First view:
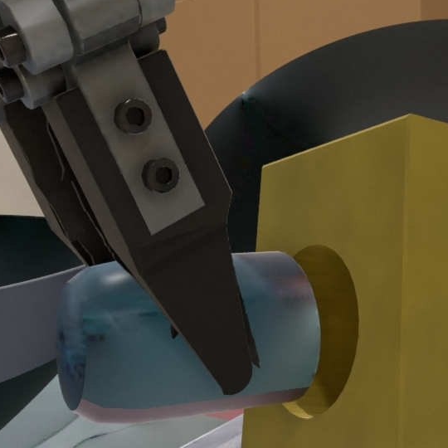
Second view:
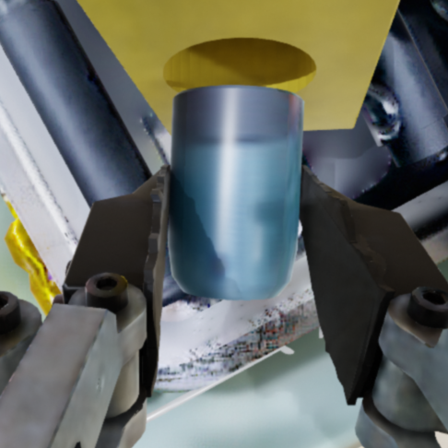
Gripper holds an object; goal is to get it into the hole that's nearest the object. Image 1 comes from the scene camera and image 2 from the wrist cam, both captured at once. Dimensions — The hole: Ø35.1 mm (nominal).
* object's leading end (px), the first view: [284, 324]
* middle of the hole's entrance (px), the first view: [308, 328]
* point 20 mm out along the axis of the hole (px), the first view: [223, 319]
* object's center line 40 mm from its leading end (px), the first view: [93, 343]
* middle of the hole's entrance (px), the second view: [238, 75]
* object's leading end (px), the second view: [238, 99]
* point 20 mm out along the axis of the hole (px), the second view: [238, 159]
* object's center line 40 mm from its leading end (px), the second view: [231, 272]
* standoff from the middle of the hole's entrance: 5.8 mm
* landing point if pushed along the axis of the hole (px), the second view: [238, 75]
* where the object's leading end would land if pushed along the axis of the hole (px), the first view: [308, 327]

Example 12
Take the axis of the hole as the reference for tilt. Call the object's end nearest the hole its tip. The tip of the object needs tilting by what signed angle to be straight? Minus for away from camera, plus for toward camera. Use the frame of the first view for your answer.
-3°

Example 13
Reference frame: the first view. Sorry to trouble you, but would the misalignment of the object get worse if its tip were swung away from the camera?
No

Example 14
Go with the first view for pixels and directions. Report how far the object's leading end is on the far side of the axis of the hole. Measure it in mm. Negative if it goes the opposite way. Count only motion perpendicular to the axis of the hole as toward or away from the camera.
0.1

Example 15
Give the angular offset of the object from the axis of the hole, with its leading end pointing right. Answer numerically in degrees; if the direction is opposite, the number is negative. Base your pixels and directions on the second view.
2
